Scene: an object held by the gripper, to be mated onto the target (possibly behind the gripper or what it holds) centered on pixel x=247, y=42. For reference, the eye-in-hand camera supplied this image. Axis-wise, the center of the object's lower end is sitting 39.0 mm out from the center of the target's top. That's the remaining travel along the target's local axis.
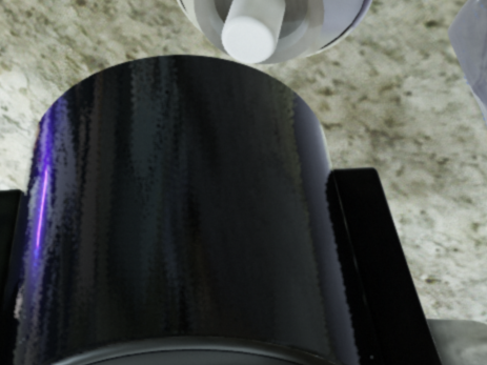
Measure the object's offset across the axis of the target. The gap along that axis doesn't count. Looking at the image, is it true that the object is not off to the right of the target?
Yes
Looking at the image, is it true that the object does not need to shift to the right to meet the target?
No
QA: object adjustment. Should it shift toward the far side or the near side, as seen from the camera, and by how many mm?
Near side, 3.7 mm
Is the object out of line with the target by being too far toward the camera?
No
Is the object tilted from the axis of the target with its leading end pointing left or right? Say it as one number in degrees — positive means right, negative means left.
-16
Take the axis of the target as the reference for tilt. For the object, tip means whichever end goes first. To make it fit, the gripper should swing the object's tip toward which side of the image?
Right
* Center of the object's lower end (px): [177, 169]
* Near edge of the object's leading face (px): [213, 56]
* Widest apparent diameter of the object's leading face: 298 px
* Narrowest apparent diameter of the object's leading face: 207 px
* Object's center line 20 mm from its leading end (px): [181, 267]
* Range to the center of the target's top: 16.4 cm
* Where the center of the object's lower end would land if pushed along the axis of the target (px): [220, 48]
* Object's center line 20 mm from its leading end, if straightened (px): [147, 257]
